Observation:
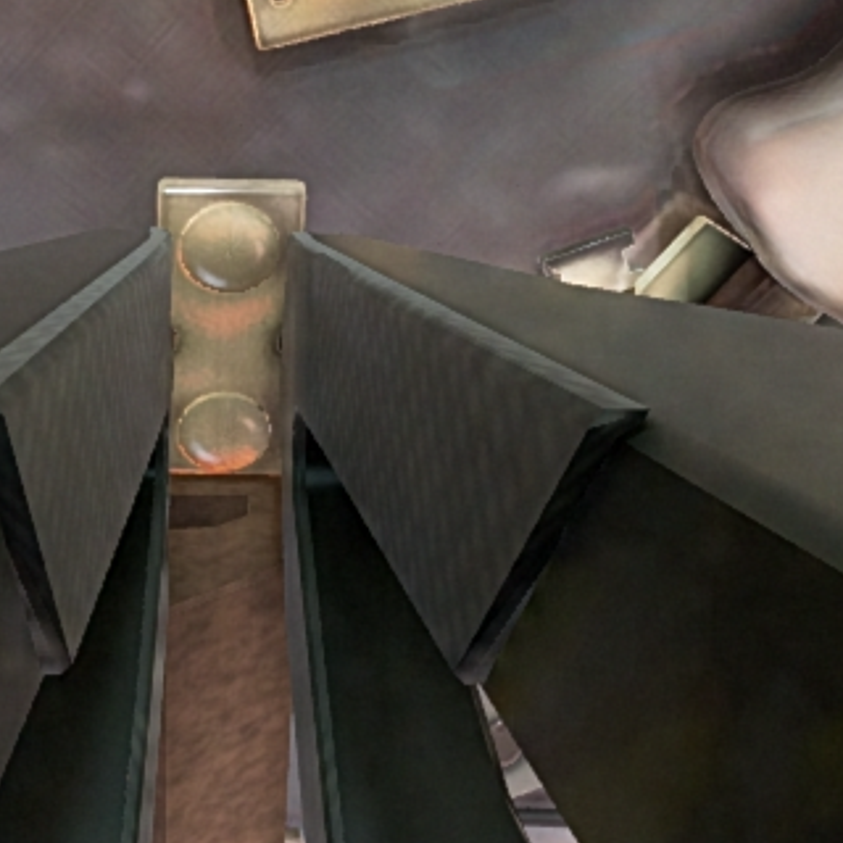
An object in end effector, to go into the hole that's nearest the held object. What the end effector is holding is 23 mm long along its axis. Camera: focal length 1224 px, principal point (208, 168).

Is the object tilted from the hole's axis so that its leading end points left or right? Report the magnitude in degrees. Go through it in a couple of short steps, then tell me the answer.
Leading end at (222, 472)
20 mm back along its center line: (231, 233)
If it were straight, that would be at (227, 222)
The difference has a component of 2.8 px right
At about 14.95 px/mm, that's 2.8 / 14.95 = 0.2 mm
Its back end leans asin(0.2 / 20) = 1° that way, so its leading end points left
=> Left, 1°
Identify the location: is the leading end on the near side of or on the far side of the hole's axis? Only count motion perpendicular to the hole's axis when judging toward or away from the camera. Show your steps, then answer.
Leading end at (222, 472), hole at (170, 510)
Gap along the axis ≈ 0.9 mm
Pushed straight in, it lands at (222, 482)
Its miss has a component of 28.8 px to the far side
Scale that way ≈ 8.45 px/mm
Offset = 28.8 / 8.45 = 3.4 mm
=> Far side
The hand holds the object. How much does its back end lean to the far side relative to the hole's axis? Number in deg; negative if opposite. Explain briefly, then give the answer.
If it were straight, the object would be seen about 55° from end-on
It's seen about 50° from end-on
Its back end leans 55 - 50 = 5° to the near side, so its leading end points to the far side
=> -5
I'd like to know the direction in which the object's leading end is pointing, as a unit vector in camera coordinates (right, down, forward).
[-0.02, 0.90, 0.43]
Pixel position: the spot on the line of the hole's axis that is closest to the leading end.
(170, 500)
